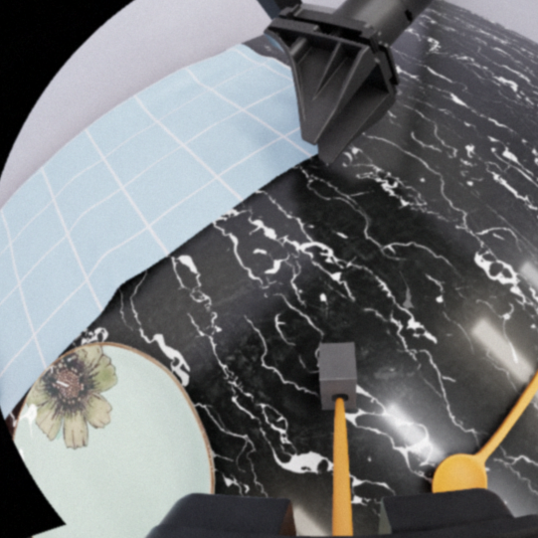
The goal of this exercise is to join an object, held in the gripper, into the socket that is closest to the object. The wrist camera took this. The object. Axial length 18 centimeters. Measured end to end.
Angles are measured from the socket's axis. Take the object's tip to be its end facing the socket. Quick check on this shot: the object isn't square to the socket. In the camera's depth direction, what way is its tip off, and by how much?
Toward the camera, 3°
